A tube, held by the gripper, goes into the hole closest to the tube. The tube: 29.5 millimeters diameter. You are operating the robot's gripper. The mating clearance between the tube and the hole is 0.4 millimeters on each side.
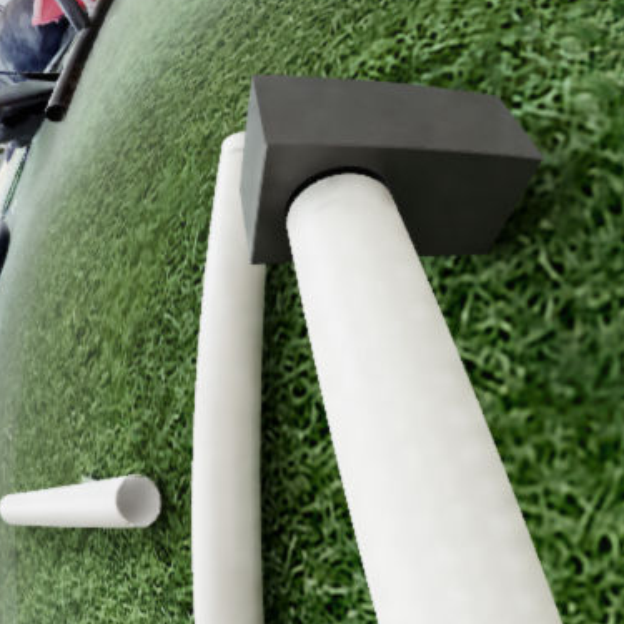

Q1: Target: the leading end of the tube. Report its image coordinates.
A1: (341, 217)
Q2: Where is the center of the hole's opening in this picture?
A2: (338, 208)
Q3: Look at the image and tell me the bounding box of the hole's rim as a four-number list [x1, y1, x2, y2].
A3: [284, 166, 391, 245]
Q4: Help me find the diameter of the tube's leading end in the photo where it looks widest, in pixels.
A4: 109 px
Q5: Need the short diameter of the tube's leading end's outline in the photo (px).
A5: 81 px
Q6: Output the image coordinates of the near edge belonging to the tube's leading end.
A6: (328, 176)
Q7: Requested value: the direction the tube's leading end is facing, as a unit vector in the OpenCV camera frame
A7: [-0.25, -0.77, 0.59]
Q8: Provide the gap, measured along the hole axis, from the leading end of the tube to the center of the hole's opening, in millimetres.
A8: 4.1 mm
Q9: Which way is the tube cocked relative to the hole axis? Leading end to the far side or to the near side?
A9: Far side
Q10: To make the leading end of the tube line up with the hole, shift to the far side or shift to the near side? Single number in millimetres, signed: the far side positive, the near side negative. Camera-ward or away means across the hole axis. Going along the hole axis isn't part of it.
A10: 0.5
